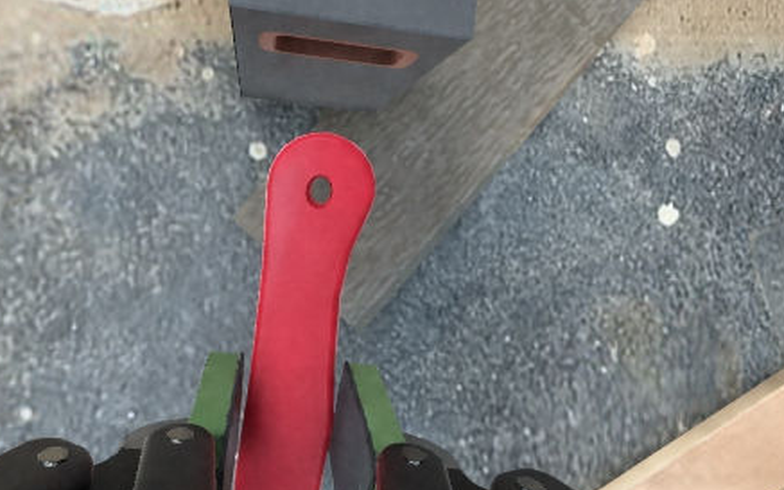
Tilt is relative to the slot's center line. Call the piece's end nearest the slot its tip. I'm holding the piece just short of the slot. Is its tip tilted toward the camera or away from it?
Toward the camera.

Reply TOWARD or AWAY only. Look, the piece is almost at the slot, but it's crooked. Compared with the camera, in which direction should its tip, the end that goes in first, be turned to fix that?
AWAY

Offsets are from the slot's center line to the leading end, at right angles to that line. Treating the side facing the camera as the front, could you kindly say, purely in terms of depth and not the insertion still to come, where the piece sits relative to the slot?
In front of it

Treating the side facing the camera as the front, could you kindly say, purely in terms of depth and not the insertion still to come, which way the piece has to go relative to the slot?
Toward the back

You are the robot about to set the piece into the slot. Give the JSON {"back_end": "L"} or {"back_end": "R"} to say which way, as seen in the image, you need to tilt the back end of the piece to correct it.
{"back_end": "R"}

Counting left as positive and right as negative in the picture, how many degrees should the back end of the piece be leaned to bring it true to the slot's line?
-2°
